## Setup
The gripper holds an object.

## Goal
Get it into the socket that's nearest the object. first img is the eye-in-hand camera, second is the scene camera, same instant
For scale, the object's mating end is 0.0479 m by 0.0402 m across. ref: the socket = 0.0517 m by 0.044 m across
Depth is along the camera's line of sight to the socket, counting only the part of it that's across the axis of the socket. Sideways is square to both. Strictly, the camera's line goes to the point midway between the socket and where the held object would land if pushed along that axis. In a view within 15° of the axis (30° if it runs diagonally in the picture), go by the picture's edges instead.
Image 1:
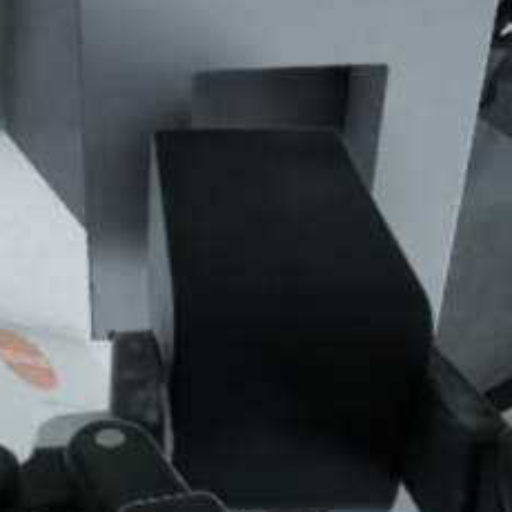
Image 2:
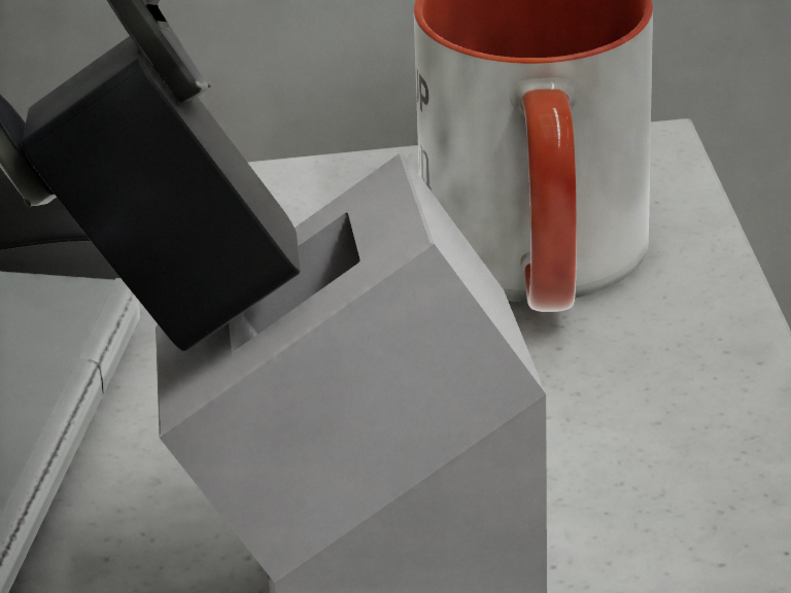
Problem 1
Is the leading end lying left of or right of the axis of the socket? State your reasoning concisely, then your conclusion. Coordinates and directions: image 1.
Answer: Leading end at [233, 209], socket at [282, 169]
Gap along the axis ≈ 7.0 mm
Pushed straight in, it lands at [229, 195]
Its miss has a component of 58.0 px left
Scale that way ≈ 4.23 px/mm
Offset = 58.0 / 4.23 = 13.7 mm
=> left
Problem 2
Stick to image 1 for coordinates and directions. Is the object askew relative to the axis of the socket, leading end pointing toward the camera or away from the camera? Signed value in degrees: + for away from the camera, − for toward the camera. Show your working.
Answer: If it were straight, the object would be seen about 30° from end-on
It's seen about 30° from end-on
Its rear end leans 30 - 30 = 0°
=> 0
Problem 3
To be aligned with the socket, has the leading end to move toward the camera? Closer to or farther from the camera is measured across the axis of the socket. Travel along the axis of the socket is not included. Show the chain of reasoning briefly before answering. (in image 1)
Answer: Image 1: leading end at [233, 209], socket at [282, 169]
Image 2: leading end at [242, 292], socket at [291, 280]
Let g be the gap along the axis, d the offset away from image 1's camera, and s the offset to the right in image 1
s ≈ -13.7 mm
In image 1 it looks 4.7 mm out along the axis: 0.48 g + 0.88 d + 0.06 s = 4.7
In image 2 it looks 5.4 mm out along the axis: 0.96 g - 0.26 d + 0.05 s = 5.4
Solving: g = 7.0 mm, d = 2.5 mm
=> yes
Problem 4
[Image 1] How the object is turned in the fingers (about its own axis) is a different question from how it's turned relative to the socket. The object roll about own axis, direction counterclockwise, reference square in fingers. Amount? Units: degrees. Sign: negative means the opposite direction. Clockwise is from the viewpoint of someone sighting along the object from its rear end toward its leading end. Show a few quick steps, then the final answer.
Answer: Across its leading end, its midline runs from [148, 208] to [318, 209]
Square in the fingers, that would run from [148, 209] to [318, 208]
So it's rolled about 0°
=> 0
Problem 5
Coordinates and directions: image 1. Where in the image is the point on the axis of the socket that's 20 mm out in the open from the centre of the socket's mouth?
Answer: [297, 209]
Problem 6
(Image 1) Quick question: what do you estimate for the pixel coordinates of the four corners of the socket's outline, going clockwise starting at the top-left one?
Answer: [191, 70], [389, 63], [363, 258], [188, 262]
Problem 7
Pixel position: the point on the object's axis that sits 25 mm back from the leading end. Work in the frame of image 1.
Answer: [247, 265]
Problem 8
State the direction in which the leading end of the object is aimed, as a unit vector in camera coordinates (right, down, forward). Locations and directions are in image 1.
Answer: [0.05, -0.50, 0.86]
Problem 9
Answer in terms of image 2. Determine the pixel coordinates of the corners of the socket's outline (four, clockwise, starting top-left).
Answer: [225, 297], [347, 211], [360, 261], [231, 352]
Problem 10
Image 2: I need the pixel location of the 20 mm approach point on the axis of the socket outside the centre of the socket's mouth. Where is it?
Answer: [249, 225]
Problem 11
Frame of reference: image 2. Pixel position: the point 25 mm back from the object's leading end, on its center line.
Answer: [189, 224]
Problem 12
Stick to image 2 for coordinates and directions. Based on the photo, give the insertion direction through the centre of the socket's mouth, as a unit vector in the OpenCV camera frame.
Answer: [0.58, 0.76, 0.29]
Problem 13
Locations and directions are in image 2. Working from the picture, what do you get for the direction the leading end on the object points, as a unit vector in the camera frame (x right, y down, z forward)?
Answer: [0.58, 0.76, 0.29]
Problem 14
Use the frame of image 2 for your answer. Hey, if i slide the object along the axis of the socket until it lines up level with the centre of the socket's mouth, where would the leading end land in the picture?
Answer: [257, 311]
